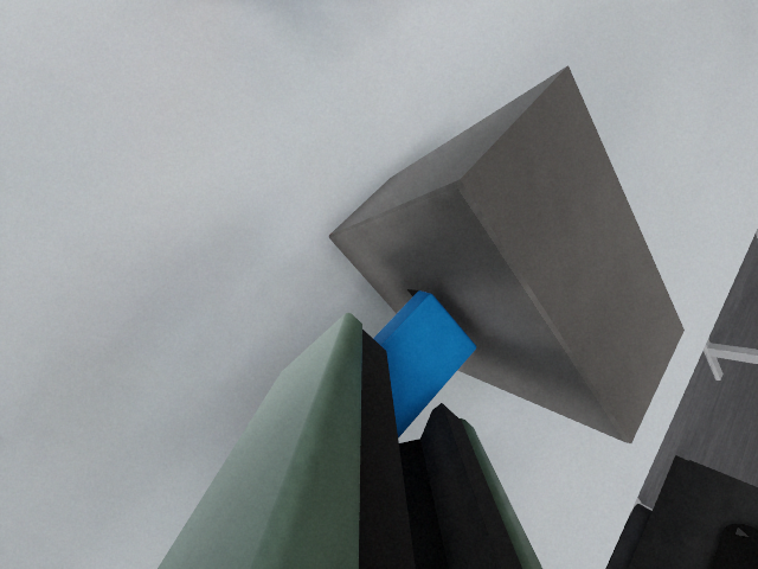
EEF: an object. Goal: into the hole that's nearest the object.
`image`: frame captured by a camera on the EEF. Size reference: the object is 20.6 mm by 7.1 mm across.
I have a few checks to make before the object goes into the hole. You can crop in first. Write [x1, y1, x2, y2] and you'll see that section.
[330, 190, 570, 430]
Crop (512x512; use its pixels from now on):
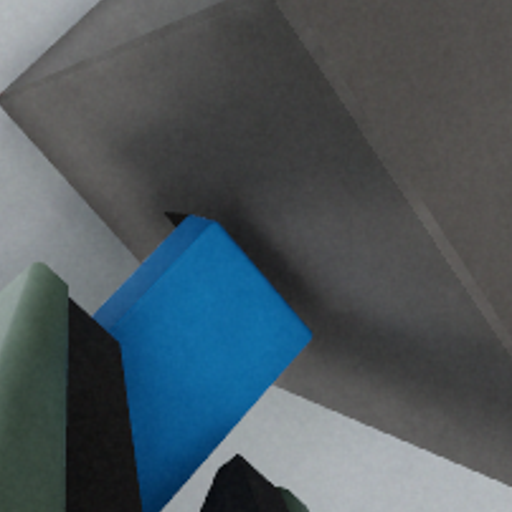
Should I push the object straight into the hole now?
No. Tilt the object's rear end 3.7 degrees right and 6.7 degrees closer to the camera, pivoting on its leading end. Twist it 2.2 degrees clockwise, as seen from its rear end. Move the object 3.8 mm left and 14.7 mm farther from the camera. Then slide it straight in.
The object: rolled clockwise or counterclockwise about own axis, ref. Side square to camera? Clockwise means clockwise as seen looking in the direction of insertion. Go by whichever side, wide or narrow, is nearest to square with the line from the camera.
Clockwise
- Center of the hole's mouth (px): (222, 265)
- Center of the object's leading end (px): (253, 273)
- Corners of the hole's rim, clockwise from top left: (162, 211), (195, 214), (282, 320), (245, 309)
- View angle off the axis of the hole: 70.5 degrees
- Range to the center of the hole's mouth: 9.5 cm
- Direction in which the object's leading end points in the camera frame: [0.69, -0.70, 0.17]
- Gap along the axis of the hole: 3.5 mm
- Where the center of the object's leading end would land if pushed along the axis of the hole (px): (269, 252)
